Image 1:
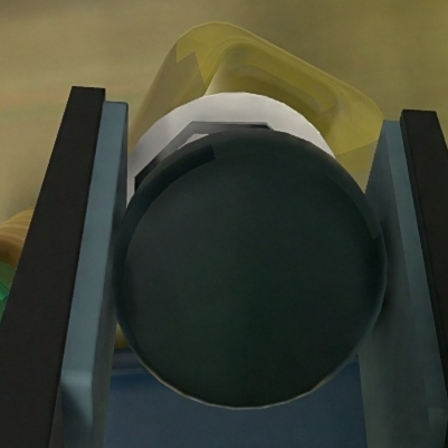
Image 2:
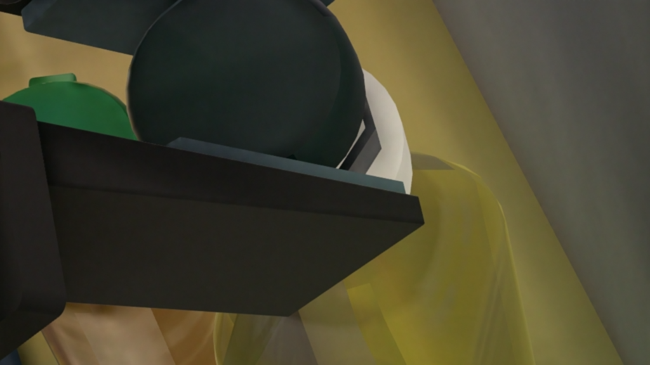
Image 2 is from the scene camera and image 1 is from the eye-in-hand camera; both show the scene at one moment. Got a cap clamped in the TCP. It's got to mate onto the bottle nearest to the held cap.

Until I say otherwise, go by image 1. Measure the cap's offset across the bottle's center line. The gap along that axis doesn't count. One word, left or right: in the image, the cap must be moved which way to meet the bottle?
left

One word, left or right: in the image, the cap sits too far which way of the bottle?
right

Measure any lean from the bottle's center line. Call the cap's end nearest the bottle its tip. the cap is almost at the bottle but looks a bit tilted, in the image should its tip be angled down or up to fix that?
its tip should be angled down.

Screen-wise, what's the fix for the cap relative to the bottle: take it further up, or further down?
Take it further up on the screen.

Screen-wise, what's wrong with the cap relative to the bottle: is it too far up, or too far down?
It's too far down on the screen.

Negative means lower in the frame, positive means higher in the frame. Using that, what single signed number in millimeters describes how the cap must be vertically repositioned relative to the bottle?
+3.0 mm

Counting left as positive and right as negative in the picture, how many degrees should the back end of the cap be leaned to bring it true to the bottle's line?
5.1°

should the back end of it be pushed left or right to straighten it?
left

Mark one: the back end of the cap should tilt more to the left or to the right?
left
